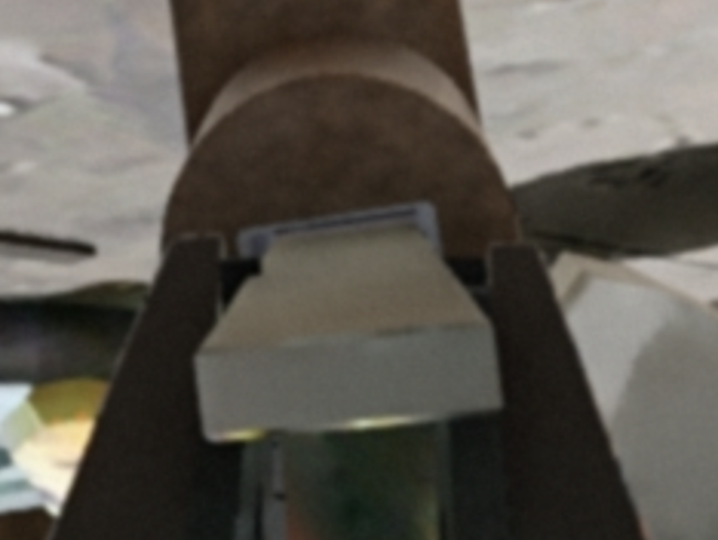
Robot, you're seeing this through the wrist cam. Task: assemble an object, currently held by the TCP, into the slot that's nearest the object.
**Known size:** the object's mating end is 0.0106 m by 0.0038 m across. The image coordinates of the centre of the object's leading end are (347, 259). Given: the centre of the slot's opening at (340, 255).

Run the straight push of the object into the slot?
No. Swing the object's rear end 5.8 deg toward the bottom of the picture, pivoting on its leading end. Then slide it straight in.
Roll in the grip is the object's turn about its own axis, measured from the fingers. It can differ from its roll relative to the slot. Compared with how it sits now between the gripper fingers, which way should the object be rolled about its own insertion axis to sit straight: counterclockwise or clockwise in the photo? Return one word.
clockwise
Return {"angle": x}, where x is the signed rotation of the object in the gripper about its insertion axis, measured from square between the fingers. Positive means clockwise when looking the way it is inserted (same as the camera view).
{"angle": -6.9}
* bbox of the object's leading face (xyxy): [270, 220, 424, 298]
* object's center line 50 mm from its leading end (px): (345, 375)
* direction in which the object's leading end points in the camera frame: [0.00, 0.03, 1.00]
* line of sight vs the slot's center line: 11.1 deg
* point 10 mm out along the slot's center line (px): (340, 287)
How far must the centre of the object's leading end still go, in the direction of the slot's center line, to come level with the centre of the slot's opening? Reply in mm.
Hard to tell when looking along the axis: probably 0 to 7 mm. A side view would help.
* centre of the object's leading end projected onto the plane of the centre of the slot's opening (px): (347, 250)
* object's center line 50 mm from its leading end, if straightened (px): (350, 499)
